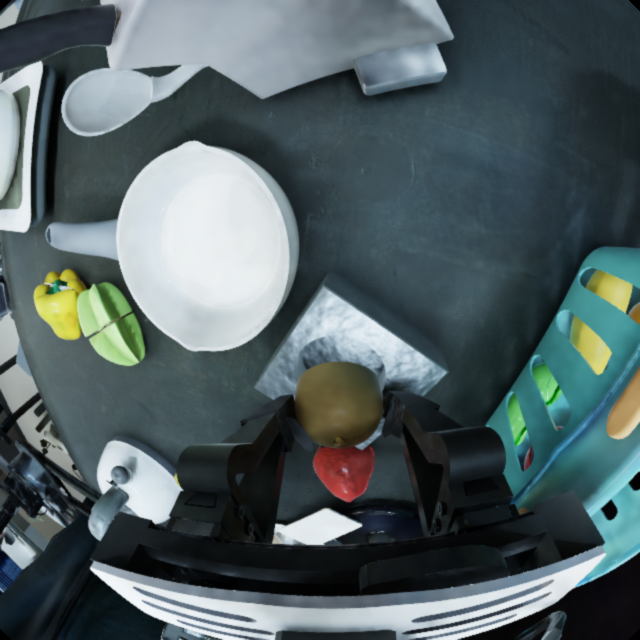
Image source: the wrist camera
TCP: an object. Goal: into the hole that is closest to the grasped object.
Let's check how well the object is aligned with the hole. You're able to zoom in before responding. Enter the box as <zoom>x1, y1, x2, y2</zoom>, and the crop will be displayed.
<zoom>270, 310, 440, 480</zoom>
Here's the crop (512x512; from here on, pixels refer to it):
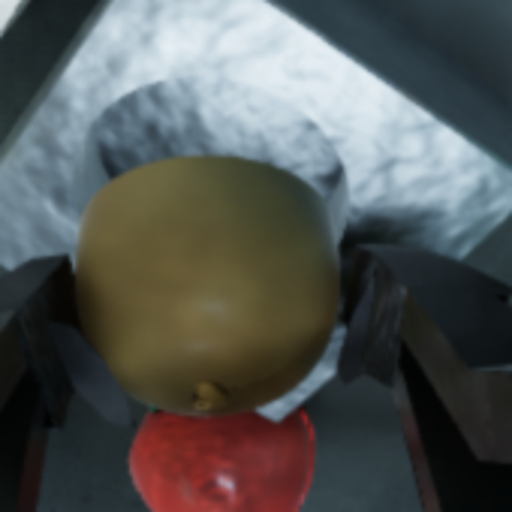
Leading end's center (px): (204, 236)
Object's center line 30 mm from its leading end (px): (210, 383)
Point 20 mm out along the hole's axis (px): (194, 269)
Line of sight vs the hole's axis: 35°
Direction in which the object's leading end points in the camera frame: [0.00, -0.64, 0.77]
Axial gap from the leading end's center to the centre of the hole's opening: 7.1 mm
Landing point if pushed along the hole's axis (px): (209, 214)
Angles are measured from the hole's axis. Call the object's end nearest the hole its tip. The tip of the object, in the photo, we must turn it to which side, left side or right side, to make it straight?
right
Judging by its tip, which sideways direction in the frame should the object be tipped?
Right
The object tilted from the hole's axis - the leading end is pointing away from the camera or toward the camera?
Toward
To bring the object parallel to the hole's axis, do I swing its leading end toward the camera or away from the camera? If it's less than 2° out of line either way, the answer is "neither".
Away
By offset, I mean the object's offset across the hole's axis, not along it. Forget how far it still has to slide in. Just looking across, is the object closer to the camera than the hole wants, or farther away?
farther away
